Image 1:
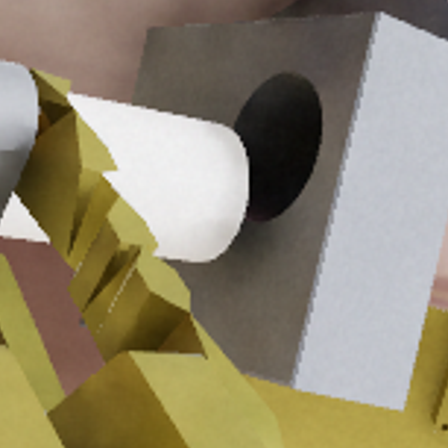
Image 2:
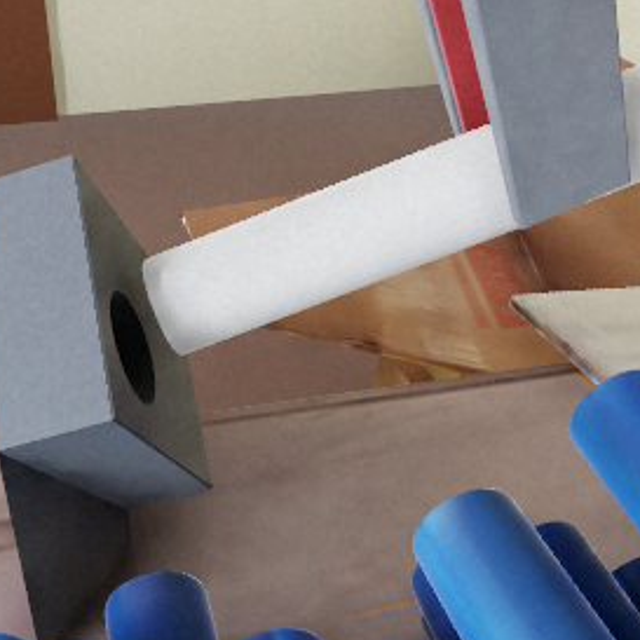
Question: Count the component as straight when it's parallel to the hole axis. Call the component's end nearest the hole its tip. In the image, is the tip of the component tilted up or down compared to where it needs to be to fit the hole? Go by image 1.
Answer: up

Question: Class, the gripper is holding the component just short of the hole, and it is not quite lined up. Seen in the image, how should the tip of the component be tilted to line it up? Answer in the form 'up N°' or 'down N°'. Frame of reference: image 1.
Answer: down 5.6°

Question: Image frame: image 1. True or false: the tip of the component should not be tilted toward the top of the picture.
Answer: True

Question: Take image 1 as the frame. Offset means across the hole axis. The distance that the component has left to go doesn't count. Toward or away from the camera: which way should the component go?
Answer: Toward the camera

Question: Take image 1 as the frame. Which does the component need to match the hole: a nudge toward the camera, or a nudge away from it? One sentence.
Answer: It needs a nudge toward the camera.

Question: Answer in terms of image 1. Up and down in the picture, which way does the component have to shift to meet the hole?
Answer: Up
